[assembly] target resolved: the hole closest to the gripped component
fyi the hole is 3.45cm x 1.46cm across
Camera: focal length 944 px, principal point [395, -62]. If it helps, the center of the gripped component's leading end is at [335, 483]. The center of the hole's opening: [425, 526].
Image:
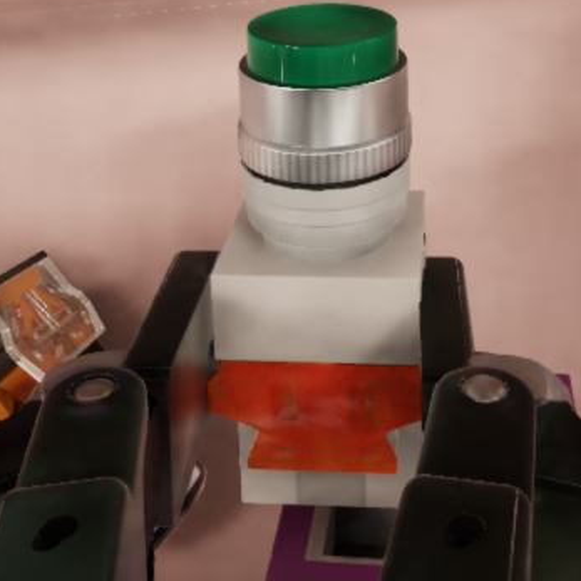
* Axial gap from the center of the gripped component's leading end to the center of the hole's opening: 1.14 cm

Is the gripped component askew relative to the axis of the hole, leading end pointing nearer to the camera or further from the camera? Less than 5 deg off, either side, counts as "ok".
ok
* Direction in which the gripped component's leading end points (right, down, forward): [0.01, 0.98, 0.20]
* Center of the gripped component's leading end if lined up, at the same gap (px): [426, 471]

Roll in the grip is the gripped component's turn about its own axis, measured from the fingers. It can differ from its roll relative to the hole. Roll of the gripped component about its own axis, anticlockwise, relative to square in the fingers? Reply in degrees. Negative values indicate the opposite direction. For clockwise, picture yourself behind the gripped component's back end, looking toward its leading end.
-3.2
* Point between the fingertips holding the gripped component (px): [326, 319]

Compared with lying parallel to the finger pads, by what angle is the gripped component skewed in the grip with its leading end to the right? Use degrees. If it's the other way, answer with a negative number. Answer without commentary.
-0.3

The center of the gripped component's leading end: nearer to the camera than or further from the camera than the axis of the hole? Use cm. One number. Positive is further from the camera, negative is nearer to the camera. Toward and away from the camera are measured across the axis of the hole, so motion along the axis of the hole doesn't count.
-0.26

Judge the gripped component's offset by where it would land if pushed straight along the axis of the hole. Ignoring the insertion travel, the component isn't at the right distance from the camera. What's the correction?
Move it farther from the camera.
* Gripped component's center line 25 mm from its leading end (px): [331, 353]

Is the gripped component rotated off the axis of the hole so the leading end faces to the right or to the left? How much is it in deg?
0.9 deg right

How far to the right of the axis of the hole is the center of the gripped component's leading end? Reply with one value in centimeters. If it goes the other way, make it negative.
-1.57

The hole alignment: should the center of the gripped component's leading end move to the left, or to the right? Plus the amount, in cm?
1.57 cm right
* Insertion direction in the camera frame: [0.00, 0.98, 0.21]

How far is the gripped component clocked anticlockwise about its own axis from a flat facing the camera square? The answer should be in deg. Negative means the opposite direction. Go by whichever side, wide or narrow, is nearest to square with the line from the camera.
-8.0

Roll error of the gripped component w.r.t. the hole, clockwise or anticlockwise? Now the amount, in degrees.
0.8 deg anticlockwise
